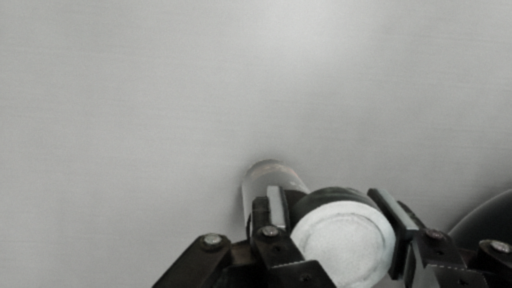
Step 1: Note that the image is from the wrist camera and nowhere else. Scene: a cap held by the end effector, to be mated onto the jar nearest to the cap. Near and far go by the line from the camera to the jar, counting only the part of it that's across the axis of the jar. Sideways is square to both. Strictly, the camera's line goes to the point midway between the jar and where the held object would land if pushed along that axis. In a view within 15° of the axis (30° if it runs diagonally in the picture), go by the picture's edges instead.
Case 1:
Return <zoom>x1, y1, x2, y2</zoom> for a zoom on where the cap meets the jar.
<zoom>190, 38, 440, 288</zoom>
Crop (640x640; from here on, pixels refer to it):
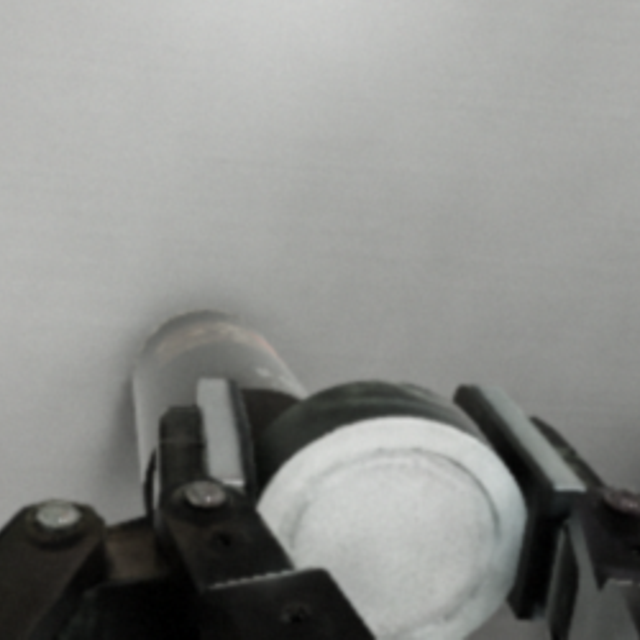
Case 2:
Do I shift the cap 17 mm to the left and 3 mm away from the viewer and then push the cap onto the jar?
No. Tilt the cap's rear end 6° to the right and 9° toward the viewer, pivoting on its leading end. Then make that move, and push it straight on.
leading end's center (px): [366, 499]
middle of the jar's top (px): [249, 491]
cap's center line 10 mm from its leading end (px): [382, 537]
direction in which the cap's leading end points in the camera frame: [-0.04, -0.32, 0.95]
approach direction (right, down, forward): [-0.06, -0.13, 0.99]
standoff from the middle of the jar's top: 33 mm
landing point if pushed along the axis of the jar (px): [319, 435]
